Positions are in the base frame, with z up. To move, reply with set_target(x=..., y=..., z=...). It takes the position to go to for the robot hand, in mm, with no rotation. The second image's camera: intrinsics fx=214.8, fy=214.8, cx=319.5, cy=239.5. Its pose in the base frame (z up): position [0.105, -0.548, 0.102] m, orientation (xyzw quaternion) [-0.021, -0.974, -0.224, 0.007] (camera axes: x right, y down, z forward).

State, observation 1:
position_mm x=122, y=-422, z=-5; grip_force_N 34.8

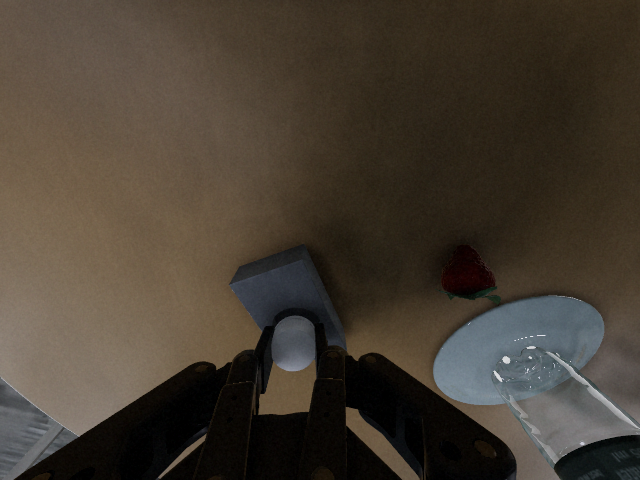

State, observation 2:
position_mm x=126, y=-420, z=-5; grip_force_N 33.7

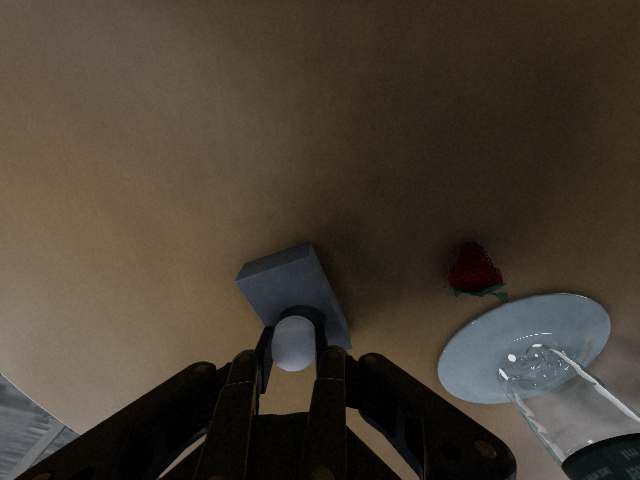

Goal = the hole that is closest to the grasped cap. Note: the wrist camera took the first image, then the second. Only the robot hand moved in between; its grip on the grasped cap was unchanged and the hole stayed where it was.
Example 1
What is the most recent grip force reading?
33.7 N

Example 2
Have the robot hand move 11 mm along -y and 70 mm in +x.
set_target(x=196, y=-431, z=-5)
